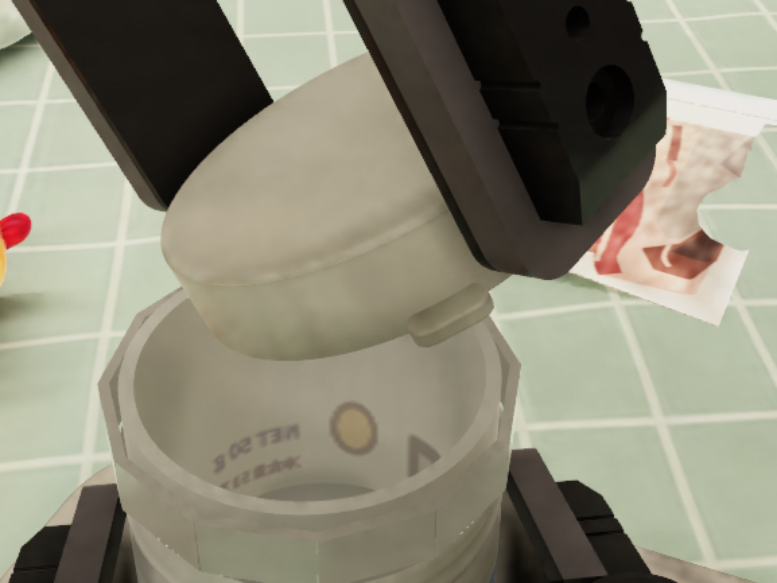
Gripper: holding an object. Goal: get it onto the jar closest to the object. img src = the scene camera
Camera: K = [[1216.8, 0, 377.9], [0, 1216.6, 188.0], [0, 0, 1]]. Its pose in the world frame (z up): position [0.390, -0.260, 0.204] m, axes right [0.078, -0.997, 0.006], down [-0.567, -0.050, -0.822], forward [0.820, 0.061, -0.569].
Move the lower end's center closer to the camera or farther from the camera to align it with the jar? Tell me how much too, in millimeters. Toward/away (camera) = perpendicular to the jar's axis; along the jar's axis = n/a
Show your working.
Lower end at x=401, y=219, jar at x=311, y=364
Gap along the axis ≈ 13.9 mm
Pushed straight on, it lands at x=399, y=308
Its miss has a component of 55.4 px farther from the camera
Scale that way ≈ 5.43 px/mm
Offset = 55.4 / 5.43 = 10.2 mm
=> 10.2 mm closer

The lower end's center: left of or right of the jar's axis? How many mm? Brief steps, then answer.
Lower end at x=401, y=219, jar at x=311, y=364
Gap along the axis ≈ 13.9 mm
Pushed straight on, it lands at x=399, y=308
Its miss has a component of 87.8 px right
Scale that way ≈ 8.12 px/mm
Offset = 87.8 / 8.12 = 10.8 mm
=> 10.8 mm right

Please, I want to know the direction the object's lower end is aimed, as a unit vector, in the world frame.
[-0.08, -0.44, -0.90]

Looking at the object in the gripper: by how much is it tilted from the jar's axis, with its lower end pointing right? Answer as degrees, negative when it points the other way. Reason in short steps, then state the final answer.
Lower end at x=401, y=219
10 mm back along its center line: x=365, y=152
If it were straight, that would be at x=402, y=149
The difference has a component of 36.9 px left
At about 8.61 px/mm, that's 36.9 / 8.61 = 4.3 mm
Its tail end leans asin(4.3 / 10) = 25° that way, so its lower end points right
=> 25

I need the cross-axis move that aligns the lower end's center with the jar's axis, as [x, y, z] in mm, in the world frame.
[-11.2, 9.8, 0.0]

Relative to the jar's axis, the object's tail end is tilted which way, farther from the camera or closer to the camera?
farther

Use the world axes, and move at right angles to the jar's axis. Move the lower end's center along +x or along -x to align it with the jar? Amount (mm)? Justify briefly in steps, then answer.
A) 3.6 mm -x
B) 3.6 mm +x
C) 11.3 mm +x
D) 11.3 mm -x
Move right ≈ -10.8 mm, along [0.10, -1.00, 0.00]
Move farther from the camera ≈ -10.2 mm, along [1.00, 0.10, 0.00]
x: -10.8 × 0.1 + -10.2 × 1.0 = -11.3 mm
=> D

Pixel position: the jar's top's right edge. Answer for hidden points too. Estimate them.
x=503, y=363

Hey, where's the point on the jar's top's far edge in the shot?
x=316, y=247

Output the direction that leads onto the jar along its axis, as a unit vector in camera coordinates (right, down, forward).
[-0.01, 0.82, 0.57]
